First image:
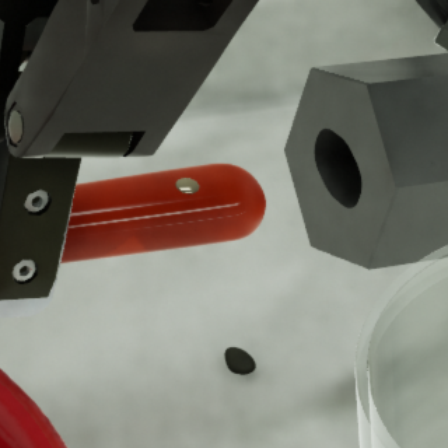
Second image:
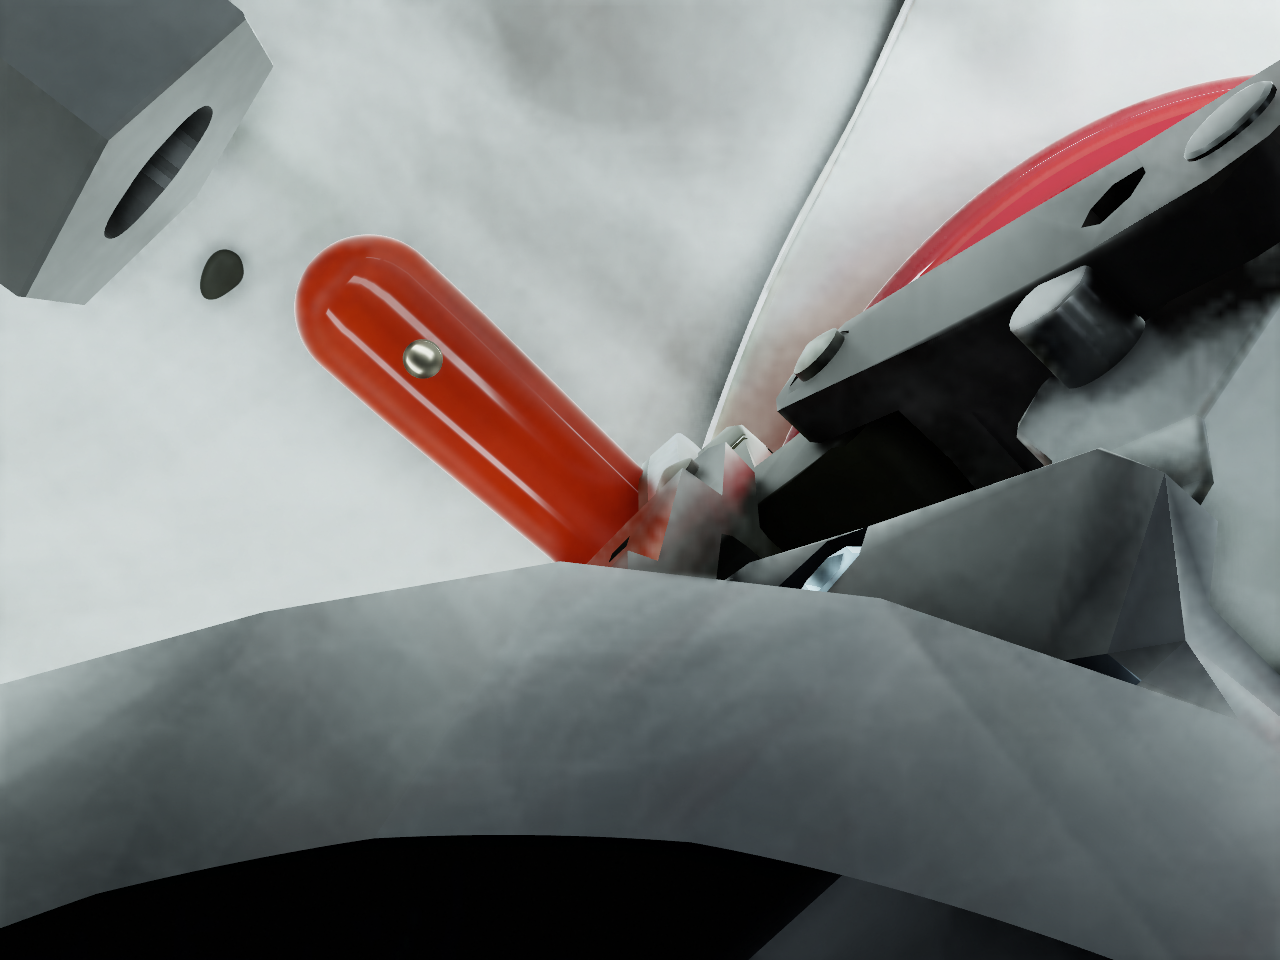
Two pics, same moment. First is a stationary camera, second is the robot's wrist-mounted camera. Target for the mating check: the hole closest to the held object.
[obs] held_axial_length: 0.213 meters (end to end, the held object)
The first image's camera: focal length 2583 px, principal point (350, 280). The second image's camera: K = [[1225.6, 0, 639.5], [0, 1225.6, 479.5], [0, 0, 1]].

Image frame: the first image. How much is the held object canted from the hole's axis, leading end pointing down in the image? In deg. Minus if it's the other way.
-1

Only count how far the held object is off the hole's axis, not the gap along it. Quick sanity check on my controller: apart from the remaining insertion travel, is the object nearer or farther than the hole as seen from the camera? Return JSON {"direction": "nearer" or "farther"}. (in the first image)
{"direction": "nearer"}

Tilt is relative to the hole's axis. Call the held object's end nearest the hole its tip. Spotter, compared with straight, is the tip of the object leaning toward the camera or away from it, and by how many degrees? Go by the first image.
Toward the camera, 7°

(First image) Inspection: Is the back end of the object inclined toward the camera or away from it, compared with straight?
The back end is inclined 7° away from the camera.
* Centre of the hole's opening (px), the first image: (337, 168)
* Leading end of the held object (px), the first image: (262, 196)
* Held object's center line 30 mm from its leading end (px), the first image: (117, 217)
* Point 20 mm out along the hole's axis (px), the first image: (250, 179)
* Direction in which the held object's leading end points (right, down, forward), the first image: [0.90, -0.15, 0.40]
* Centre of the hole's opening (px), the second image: (159, 172)
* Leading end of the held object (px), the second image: (313, 258)
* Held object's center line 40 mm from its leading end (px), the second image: (563, 483)
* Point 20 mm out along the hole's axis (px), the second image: (307, 286)
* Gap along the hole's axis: 18.4 mm
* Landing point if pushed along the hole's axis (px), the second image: (180, 154)
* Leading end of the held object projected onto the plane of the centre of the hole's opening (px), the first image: (342, 185)
